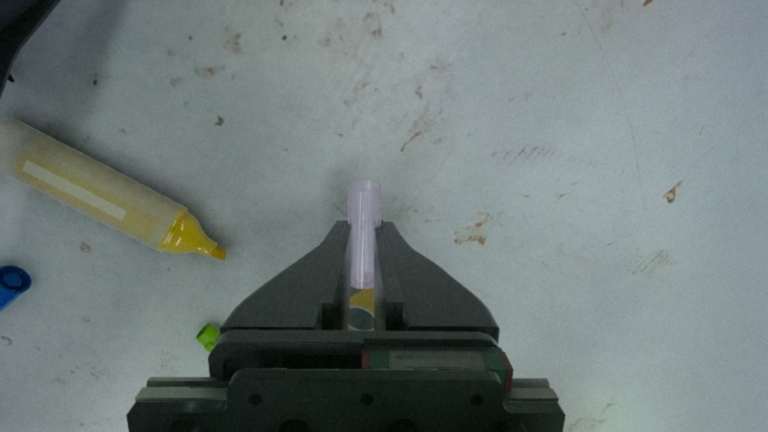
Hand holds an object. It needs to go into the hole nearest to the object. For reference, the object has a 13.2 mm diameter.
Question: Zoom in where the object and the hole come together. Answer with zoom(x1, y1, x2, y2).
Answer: zoom(280, 170, 530, 420)
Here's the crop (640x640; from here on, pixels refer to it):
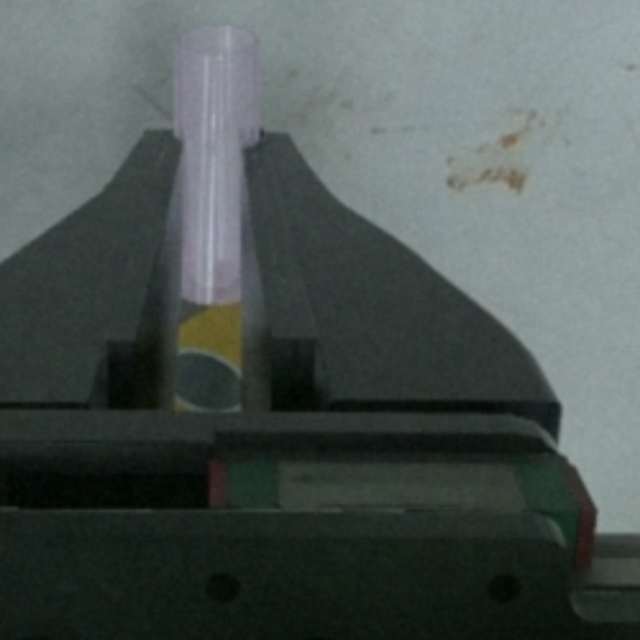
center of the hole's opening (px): (204, 380)
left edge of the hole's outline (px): (164, 365)
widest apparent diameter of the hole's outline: 85 px
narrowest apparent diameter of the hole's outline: 51 px
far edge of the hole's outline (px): (212, 357)
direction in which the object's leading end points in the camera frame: [-0.03, 0.90, 0.44]
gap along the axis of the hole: 20 mm
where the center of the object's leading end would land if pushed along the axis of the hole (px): (176, 380)
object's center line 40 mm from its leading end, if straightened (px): (303, 50)
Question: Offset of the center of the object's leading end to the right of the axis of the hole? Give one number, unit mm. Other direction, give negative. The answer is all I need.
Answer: -4
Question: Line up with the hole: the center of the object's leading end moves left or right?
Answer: right
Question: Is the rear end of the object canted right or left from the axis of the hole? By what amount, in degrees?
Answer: left, 17°
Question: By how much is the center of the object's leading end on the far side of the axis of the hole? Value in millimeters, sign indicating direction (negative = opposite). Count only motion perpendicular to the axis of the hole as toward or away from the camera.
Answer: -3
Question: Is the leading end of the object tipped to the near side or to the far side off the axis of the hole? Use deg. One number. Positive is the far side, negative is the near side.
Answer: 5
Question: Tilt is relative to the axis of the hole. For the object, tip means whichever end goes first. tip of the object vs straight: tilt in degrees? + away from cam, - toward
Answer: +5°
